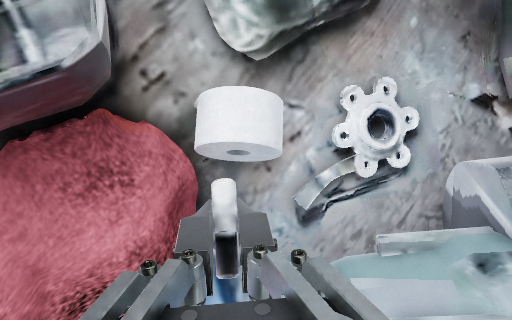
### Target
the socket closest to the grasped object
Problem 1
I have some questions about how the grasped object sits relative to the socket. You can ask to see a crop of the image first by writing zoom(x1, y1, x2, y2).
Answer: zoom(150, 140, 300, 290)
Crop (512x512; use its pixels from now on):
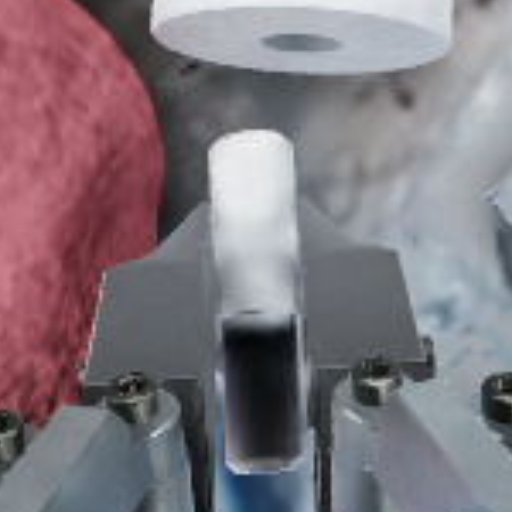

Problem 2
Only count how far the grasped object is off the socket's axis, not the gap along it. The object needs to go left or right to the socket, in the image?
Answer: Right

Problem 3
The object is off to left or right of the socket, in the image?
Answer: Left

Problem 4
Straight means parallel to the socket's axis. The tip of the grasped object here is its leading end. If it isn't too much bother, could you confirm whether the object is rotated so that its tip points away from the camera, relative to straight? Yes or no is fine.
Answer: Yes

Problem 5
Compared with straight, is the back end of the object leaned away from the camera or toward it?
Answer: Toward the camera

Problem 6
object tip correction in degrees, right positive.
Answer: 6

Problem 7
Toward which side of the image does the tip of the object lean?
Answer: Left

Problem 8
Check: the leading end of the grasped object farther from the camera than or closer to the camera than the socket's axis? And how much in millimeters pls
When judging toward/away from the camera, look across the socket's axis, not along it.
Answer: Can't tell exactly from this view: somewhere between 6.0 mm closer and 5.0 mm farther. A closer look or another angle would help.

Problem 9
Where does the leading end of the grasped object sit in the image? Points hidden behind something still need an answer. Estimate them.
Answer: [251, 139]

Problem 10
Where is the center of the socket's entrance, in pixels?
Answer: [301, 43]

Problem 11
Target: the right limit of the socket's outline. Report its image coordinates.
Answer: [344, 45]

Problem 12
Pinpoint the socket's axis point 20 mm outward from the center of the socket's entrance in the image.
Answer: [295, 167]

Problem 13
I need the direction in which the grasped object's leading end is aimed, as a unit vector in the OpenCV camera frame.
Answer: [-0.07, -0.94, 0.33]

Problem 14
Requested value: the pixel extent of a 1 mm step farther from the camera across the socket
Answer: 1.4

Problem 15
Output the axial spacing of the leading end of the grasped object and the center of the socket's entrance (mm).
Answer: 16.5 mm

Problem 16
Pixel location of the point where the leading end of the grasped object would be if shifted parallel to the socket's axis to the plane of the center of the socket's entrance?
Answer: [257, 35]
